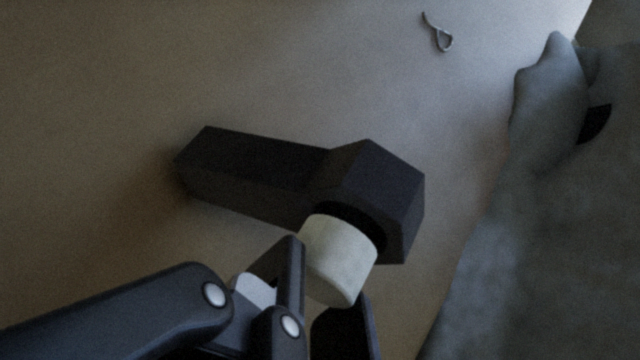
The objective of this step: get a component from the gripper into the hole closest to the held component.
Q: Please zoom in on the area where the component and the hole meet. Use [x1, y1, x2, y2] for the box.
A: [230, 120, 440, 330]
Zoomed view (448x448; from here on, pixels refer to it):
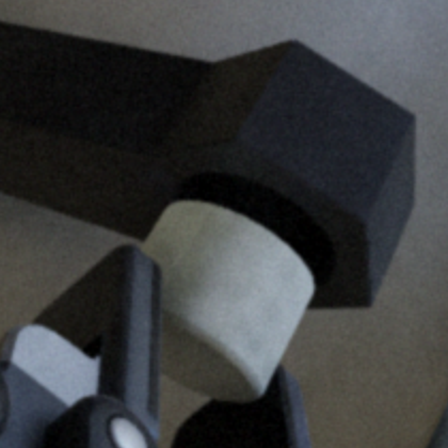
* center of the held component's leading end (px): (236, 254)
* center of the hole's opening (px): (252, 234)
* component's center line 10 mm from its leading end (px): (206, 308)
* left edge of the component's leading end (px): (163, 212)
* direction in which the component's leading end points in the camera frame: [0.47, -0.73, 0.49]
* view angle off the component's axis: 66.0 deg
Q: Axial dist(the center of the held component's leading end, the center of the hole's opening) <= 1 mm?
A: no
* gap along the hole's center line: 9.7 mm
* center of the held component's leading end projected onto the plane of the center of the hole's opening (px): (262, 207)
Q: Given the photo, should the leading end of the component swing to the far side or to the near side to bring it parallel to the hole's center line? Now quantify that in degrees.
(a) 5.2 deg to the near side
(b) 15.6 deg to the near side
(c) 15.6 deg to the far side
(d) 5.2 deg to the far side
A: d
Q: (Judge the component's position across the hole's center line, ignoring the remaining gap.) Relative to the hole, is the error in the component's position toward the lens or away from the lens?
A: Toward the lens
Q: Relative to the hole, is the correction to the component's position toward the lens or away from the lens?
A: Away from the lens
